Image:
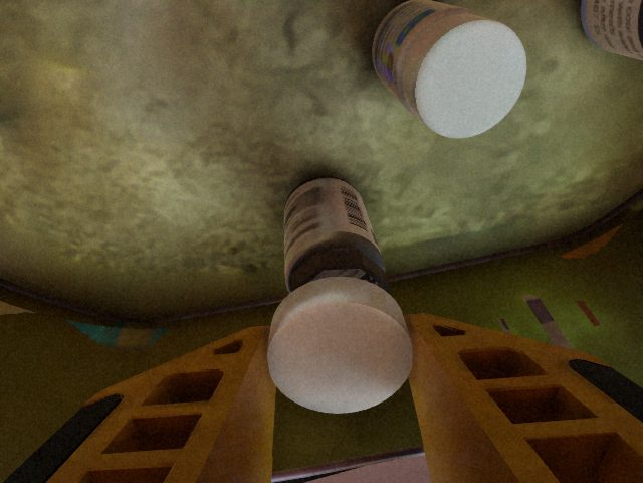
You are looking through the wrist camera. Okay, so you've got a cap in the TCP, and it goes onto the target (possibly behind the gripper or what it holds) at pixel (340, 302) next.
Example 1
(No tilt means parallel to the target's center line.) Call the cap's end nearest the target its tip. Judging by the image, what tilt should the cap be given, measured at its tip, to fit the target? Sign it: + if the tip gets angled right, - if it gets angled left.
-3°

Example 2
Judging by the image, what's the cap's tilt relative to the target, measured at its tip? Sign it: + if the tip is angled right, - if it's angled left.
3°

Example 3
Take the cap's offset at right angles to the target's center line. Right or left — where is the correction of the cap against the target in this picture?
Right

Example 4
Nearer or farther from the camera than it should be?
nearer

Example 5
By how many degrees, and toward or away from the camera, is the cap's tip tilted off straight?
8 degrees, away from the camera.

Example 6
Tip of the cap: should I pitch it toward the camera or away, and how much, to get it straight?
Toward, 8°
